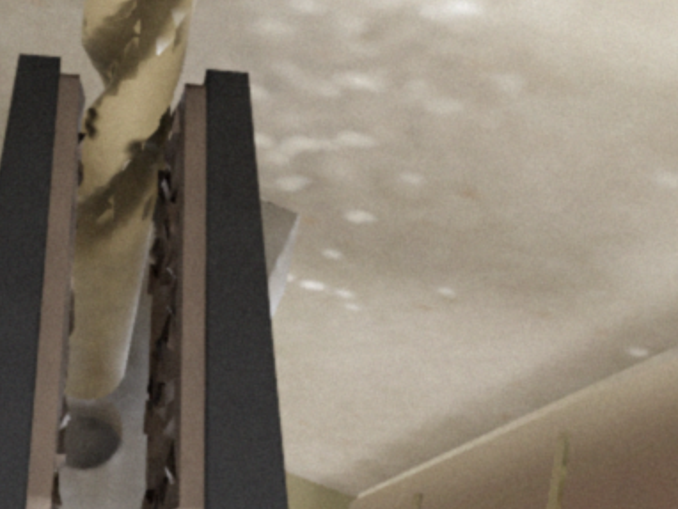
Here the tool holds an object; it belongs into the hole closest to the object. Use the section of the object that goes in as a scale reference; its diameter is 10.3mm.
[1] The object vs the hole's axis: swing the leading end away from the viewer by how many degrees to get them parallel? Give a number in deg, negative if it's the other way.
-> 6.0
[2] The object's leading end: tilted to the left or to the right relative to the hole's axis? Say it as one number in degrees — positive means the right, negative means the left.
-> -6.1
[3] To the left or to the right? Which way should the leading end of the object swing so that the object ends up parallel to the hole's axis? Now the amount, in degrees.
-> right, 6.1°
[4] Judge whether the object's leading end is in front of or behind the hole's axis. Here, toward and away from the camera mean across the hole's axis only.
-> behind
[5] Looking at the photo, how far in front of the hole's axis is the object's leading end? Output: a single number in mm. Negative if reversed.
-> -6.7
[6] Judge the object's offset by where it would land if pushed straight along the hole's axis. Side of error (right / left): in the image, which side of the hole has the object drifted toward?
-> Right
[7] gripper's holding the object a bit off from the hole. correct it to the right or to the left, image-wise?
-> to the left
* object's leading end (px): (86, 367)
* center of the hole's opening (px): (82, 429)
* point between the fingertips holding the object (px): (121, 146)
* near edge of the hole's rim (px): (85, 469)
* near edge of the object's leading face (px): (89, 402)
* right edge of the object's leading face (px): (124, 365)
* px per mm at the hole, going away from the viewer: 7.1
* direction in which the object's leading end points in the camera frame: [-0.04, 0.59, 0.81]
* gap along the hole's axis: 5.4 mm
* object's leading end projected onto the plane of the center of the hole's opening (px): (87, 381)
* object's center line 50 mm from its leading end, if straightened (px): (71, 198)
